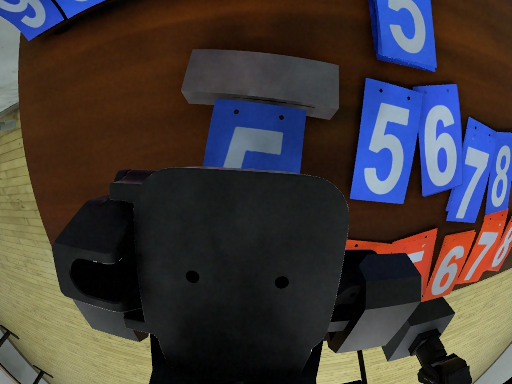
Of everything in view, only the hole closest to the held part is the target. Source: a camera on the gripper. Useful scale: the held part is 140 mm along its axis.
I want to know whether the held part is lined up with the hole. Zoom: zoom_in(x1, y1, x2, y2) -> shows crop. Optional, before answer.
zoom_in(150, 60, 320, 230)
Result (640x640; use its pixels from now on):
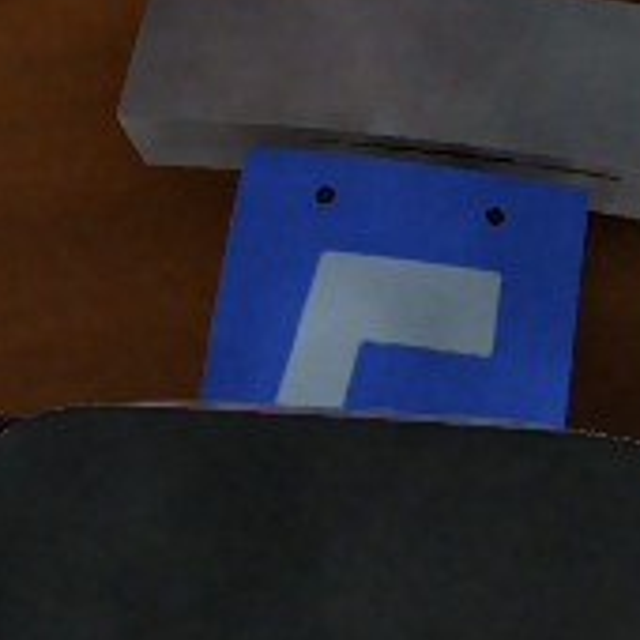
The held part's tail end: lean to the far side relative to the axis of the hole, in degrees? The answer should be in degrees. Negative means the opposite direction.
-1
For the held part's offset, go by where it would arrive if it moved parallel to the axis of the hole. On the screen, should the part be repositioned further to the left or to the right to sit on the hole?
It should be repositioned further to the right.
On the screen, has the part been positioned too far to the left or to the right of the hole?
It has been positioned too far to the left.
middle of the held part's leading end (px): (416, 159)
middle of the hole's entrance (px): (453, 154)
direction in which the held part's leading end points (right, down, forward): [0.11, -0.99, 0.09]
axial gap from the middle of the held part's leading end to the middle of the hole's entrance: 0.0040 m
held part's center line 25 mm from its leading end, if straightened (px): (402, 261)
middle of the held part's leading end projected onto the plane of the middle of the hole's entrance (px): (418, 144)
